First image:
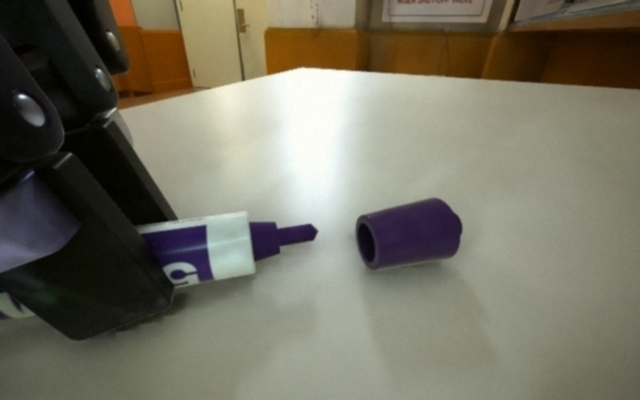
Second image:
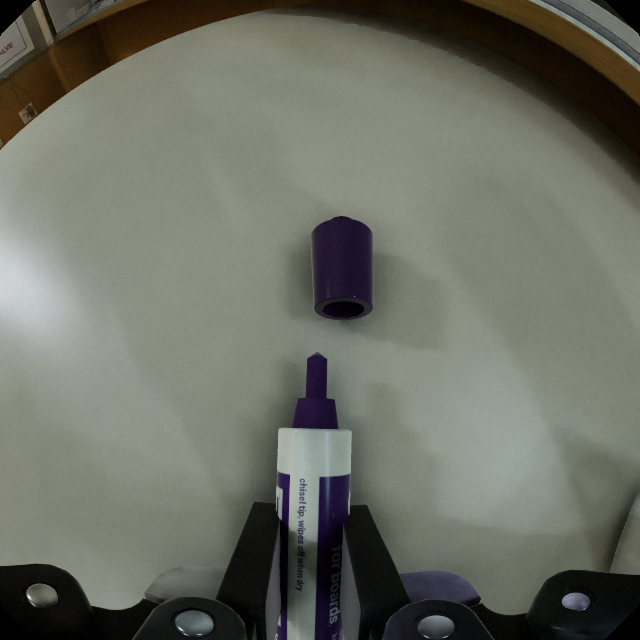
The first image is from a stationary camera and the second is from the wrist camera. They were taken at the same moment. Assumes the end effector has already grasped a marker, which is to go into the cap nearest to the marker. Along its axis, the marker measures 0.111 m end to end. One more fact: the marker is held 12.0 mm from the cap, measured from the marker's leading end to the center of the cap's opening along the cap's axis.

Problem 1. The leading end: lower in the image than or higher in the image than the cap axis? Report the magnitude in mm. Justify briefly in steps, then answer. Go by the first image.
Leading end at [318, 230], cap at [366, 242]
Gap along the axis ≈ 12.0 mm
Pushed straight in, it lands at [356, 223]
Its miss has a component of 20.1 px toward the top of the picture
Scale that way ≈ 3.46 px/mm
Offset = 20.1 / 3.46 = 5.8 mm
Final answer: Higher, 5.8 mm
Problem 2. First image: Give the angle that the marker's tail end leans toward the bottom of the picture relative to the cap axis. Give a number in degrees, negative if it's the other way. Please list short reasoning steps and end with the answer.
Leading end at [318, 230]
30 mm back along its center line: [209, 248]
If it were straight, that would be at [209, 251]
The difference has a component of 2.5 px toward the top of the picture
At about 3.82 px/mm, that's 2.5 / 3.82 = 0.7 mm
Its tail end leans asin(0.7 / 30) = 1° that way, so its leading end points toward the bottom of the picture
Final answer: -1
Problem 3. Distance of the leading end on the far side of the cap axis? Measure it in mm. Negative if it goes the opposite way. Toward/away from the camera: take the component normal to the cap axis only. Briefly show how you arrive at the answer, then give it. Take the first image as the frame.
The first image: leading end at [318, 230], cap at [366, 242]
The second image: leading end at [317, 351], cap at [343, 310]
Let g be the gap along the axis, d the offset away from the first image's camera, and s the offset downward in the first image
s ≈ -5.8 mm
In the first image it looks 12.6 mm out along the axis: 0.93 g + 0.38 d + 0.01 s = 12.6
In the second image it looks -6.6 mm across the axis (right is positive): -0.82 d + 0.57 s = -6.6
Solving: g = 12.0 mm, d = 4.0 mm
Final answer: 4.0
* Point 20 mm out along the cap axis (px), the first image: [297, 256]
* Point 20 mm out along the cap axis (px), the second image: [344, 384]
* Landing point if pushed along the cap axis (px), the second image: [318, 306]
